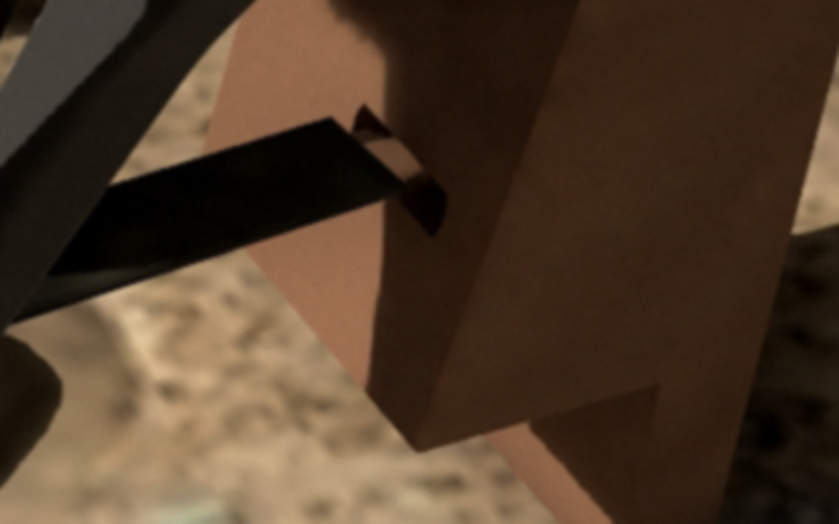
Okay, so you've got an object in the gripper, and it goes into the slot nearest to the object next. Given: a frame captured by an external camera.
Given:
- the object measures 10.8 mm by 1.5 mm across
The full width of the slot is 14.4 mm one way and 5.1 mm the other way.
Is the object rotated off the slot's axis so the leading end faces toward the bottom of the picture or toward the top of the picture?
Up
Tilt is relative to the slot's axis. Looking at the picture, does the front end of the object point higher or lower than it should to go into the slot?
higher
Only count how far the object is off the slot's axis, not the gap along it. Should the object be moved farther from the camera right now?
Yes
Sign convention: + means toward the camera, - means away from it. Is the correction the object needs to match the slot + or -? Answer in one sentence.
The correction is -.
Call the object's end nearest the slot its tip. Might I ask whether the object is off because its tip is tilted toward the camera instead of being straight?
No
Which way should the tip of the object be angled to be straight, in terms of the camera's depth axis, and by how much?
Toward the camera, 2.3°
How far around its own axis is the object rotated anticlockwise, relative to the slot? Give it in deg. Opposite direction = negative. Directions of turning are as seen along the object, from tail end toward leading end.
2.4
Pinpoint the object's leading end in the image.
(368, 154)
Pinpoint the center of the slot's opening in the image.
(397, 170)
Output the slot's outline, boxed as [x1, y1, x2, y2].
[346, 99, 450, 242]
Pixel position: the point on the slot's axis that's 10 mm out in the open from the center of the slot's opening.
(307, 190)
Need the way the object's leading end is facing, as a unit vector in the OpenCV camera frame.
[0.74, -0.31, 0.60]
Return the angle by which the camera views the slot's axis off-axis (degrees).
53.9°
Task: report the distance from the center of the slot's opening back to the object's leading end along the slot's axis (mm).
7 mm
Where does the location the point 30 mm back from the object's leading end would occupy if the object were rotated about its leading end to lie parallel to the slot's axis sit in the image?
(74, 217)
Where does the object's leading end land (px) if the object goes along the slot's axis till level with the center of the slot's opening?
(429, 140)
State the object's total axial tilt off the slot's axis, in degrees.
5.0°
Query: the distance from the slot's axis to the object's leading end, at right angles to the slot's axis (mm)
6 mm
